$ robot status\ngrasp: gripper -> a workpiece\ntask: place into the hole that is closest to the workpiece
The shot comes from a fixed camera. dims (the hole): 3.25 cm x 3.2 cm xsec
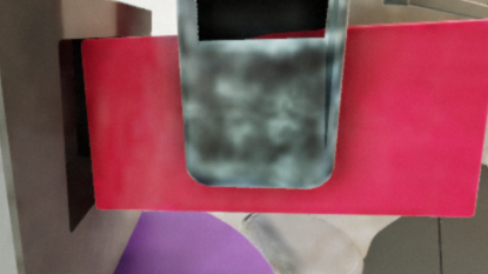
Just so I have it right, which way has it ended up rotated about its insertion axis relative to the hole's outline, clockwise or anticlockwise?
Clockwise
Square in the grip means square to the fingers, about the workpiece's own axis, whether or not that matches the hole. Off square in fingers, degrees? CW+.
+6°
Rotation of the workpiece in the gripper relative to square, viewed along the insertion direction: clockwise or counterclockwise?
Clockwise
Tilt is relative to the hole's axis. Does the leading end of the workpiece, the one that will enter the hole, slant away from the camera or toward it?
away
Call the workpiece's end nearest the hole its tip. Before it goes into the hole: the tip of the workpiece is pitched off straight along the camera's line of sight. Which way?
Away from the lens
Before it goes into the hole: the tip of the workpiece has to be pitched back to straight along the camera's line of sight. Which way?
Toward the lens
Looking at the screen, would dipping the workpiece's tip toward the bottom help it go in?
No
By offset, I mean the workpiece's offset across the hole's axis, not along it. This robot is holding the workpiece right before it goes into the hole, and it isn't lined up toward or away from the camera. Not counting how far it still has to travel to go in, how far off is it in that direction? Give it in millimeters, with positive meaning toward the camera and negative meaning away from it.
-1.9 mm
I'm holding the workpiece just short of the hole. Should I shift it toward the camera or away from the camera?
I should shift it toward the camera.
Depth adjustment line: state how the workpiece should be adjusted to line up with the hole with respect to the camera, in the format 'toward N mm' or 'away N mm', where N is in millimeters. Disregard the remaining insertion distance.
toward 1.9 mm
